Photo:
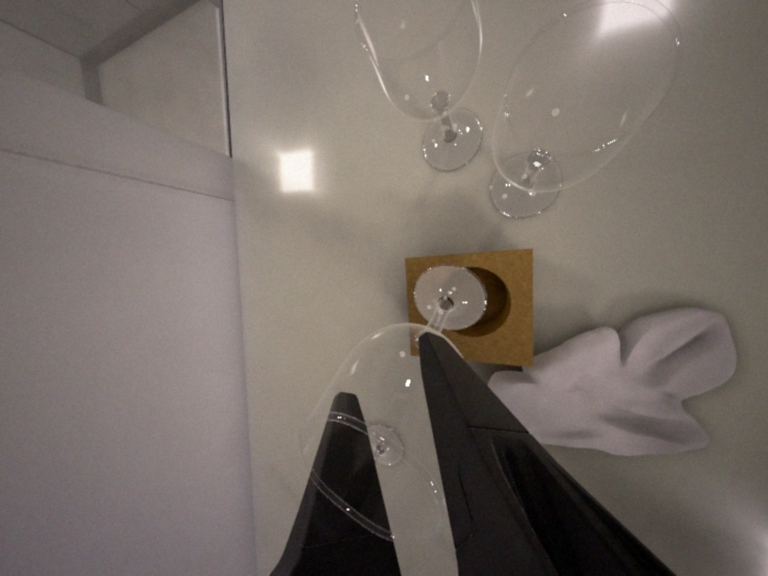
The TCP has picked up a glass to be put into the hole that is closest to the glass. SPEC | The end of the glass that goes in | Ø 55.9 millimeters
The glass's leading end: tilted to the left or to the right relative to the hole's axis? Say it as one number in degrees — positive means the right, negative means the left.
2
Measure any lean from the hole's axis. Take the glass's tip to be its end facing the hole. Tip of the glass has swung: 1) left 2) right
2
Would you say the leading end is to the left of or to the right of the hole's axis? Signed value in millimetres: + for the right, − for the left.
-16.5
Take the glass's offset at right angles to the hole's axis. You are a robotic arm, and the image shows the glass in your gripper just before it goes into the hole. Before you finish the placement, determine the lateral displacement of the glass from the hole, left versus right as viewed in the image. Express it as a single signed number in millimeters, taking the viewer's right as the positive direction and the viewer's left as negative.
-16.5 mm
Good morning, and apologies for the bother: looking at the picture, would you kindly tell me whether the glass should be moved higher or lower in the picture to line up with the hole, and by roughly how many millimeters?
Lower, by 4.6 mm
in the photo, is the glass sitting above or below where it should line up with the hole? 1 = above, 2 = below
1
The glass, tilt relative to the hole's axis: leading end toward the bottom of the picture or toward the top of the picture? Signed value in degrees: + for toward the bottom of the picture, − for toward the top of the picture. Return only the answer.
-15
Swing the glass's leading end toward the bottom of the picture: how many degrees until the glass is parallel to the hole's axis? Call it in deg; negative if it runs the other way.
15
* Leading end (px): [448, 297]
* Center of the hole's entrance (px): [471, 302]
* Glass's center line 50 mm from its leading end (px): [433, 330]
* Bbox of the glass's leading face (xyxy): [414, 263, 487, 328]
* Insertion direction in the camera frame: [0.39, -0.12, 0.91]
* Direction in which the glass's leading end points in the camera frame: [0.41, -0.37, 0.83]
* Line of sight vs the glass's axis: 26°
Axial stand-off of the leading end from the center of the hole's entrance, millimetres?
Can't tell exactly when looking along the axis: roughly 0 to 14 mm. A look from the side would settle it.
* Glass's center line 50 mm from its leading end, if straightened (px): [436, 311]
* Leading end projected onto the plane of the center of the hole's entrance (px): [450, 295]
